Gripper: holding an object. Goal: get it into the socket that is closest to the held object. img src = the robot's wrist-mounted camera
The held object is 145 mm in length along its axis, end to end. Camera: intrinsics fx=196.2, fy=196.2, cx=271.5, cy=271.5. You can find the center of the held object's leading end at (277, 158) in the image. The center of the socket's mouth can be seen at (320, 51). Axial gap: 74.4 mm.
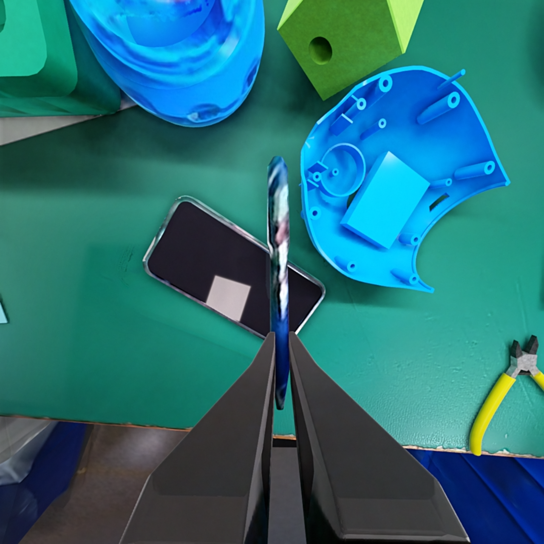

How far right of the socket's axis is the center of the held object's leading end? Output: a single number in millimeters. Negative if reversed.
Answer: -1.3
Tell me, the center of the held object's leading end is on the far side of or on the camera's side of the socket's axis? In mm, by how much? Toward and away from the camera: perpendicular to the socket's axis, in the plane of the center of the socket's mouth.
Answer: 2.2 mm to the camera's side
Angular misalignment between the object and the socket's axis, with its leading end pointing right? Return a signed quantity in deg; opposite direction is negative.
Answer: -21
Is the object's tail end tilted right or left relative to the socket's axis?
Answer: Right
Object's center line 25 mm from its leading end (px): (278, 199)
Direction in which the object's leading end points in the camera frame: [-0.01, -1.00, 0.04]
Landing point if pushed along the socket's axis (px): (319, 46)
